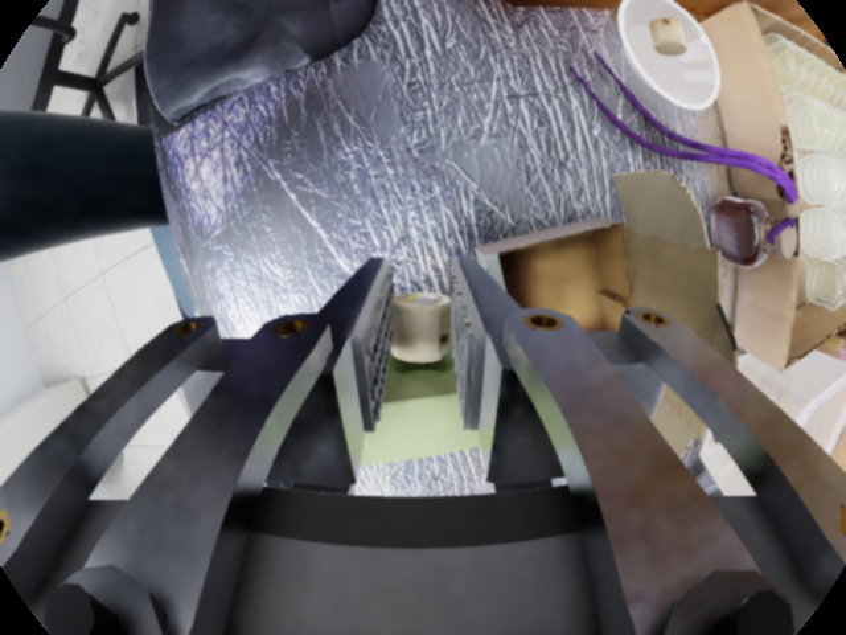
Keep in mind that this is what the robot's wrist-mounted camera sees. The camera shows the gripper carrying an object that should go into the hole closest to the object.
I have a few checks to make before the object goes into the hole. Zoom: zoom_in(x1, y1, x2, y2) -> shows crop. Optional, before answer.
zoom_in(330, 280, 500, 450)
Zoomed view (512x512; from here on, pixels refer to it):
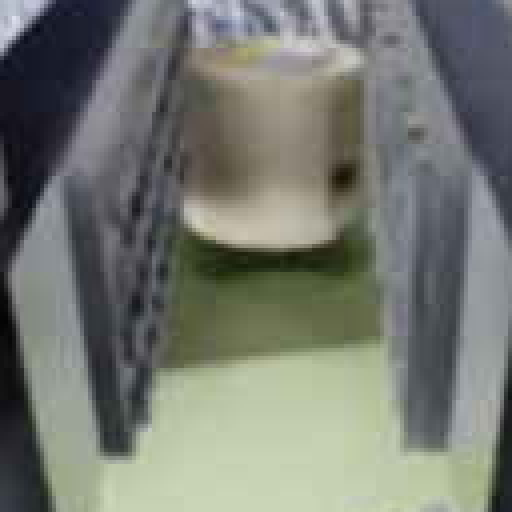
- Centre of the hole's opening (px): (276, 239)
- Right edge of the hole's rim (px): (382, 235)
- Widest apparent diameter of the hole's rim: 212 px
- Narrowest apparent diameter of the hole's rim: 91 px
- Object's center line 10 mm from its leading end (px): (274, 120)
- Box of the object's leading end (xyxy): [180, 181, 367, 253]
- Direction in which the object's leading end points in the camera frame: [0.00, 0.96, 0.29]
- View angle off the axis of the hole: 65 deg
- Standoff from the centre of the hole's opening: 5.5 mm
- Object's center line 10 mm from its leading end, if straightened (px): (271, 121)
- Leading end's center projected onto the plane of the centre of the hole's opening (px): (276, 263)
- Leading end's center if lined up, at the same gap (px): (274, 193)
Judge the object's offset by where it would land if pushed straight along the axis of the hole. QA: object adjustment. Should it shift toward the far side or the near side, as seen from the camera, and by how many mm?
Far side, 5.6 mm
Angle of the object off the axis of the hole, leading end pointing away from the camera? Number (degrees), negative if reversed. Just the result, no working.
-1
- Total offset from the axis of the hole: 5.6 mm
